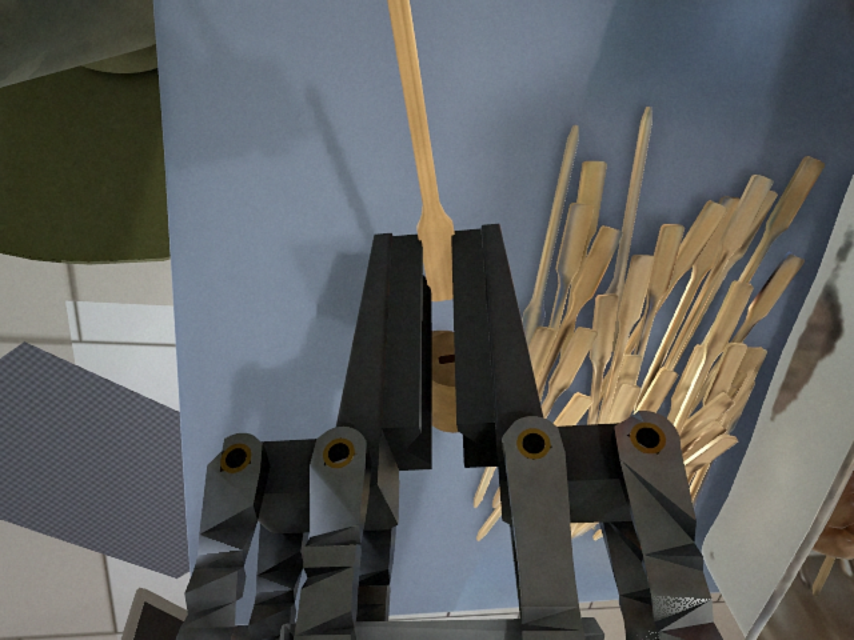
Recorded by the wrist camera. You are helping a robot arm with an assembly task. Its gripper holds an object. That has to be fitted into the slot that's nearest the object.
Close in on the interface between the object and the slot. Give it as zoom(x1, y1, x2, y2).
zoom(360, 200, 590, 430)
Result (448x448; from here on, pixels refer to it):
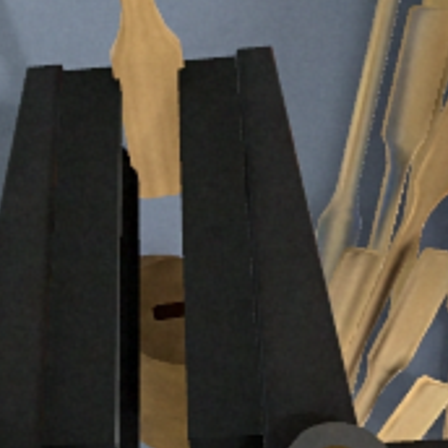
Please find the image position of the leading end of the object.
[167, 189]
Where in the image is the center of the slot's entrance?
[182, 308]
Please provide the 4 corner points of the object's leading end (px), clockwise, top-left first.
[136, 188], [197, 178], [199, 190], [138, 200]
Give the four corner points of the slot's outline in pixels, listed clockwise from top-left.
[151, 306], [210, 296], [214, 311], [154, 321]
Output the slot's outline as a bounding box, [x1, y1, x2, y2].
[151, 296, 214, 321]
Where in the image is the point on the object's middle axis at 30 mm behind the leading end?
[143, 39]
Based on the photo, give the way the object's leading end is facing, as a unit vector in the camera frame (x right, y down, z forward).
[0.13, 0.59, 0.80]
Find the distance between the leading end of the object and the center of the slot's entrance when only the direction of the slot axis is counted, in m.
0.0293 m
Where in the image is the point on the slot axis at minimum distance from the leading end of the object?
[184, 188]
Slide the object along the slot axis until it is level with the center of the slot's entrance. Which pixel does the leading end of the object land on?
[167, 310]
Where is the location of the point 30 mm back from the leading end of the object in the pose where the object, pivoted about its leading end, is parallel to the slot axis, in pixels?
[168, 27]
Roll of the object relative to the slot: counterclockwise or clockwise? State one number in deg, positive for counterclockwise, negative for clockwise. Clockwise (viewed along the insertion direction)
-4
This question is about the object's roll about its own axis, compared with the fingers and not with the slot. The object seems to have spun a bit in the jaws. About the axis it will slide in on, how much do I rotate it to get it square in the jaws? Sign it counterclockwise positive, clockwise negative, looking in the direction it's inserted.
-6°
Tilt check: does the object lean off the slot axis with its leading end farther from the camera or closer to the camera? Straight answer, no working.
Farther
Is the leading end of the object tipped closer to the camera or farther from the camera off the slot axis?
Farther
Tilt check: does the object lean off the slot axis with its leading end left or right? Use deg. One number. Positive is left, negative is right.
-6
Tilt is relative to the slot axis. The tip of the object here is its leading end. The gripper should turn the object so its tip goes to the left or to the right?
So the tip goes to the left.
